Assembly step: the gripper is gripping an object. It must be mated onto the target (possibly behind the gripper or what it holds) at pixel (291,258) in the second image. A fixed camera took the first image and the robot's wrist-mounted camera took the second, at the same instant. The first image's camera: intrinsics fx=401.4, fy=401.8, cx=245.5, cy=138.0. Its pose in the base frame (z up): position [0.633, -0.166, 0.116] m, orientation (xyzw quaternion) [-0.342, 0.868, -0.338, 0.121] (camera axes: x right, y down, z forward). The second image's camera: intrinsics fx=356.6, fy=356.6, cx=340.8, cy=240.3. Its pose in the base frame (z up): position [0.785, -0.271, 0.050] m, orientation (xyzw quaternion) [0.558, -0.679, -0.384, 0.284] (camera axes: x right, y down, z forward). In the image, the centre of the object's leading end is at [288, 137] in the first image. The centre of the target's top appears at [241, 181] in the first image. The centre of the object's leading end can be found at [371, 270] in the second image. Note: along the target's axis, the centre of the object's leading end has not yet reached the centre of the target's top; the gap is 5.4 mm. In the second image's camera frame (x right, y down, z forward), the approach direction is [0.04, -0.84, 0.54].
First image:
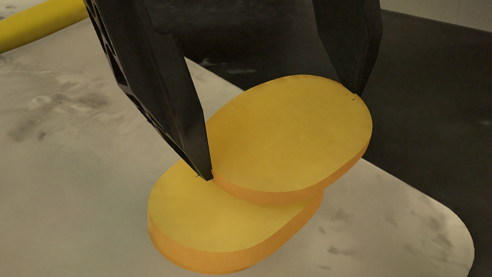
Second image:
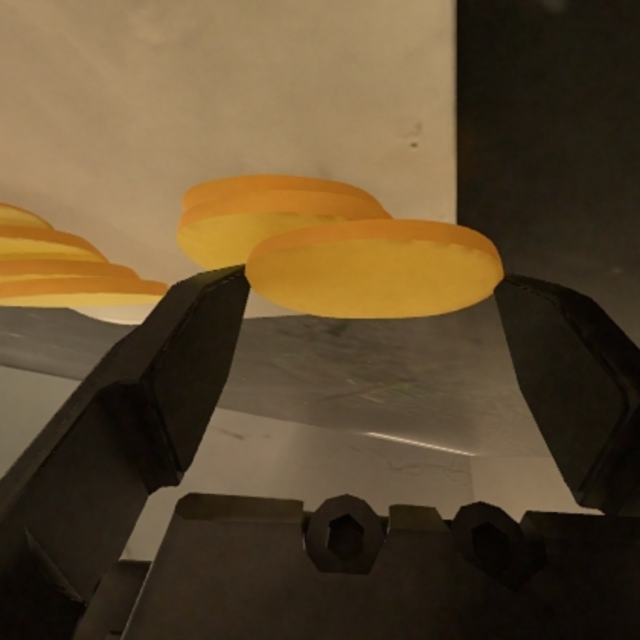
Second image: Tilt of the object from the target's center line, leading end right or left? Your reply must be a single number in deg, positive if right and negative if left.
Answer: -1
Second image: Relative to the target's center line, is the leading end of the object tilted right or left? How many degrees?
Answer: left, 1°
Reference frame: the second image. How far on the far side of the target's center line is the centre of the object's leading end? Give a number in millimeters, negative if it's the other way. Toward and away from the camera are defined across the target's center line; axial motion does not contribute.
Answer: -6
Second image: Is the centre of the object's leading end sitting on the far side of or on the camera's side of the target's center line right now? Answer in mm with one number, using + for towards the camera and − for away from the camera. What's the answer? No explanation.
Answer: 6
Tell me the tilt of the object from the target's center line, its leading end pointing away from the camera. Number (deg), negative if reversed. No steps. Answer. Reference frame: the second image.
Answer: -1
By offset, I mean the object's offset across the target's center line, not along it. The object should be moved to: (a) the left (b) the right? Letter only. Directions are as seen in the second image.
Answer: a
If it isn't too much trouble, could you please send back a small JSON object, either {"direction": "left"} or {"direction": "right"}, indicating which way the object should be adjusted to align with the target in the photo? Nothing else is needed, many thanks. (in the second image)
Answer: {"direction": "left"}
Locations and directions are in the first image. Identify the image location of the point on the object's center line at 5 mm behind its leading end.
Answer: [289, 128]
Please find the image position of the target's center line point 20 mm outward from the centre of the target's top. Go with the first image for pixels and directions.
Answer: [242, 146]
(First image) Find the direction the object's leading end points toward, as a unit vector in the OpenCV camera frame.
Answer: [-0.04, 0.67, 0.74]
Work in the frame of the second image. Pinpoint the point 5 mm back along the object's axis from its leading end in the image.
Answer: [371, 285]
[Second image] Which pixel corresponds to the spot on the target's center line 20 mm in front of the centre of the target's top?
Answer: [283, 318]
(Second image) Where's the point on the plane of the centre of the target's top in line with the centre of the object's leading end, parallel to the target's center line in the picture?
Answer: [371, 254]
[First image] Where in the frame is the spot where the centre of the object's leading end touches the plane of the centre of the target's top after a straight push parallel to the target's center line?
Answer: [286, 146]
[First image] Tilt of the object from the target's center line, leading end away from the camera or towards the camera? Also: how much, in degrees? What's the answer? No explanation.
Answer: 0°
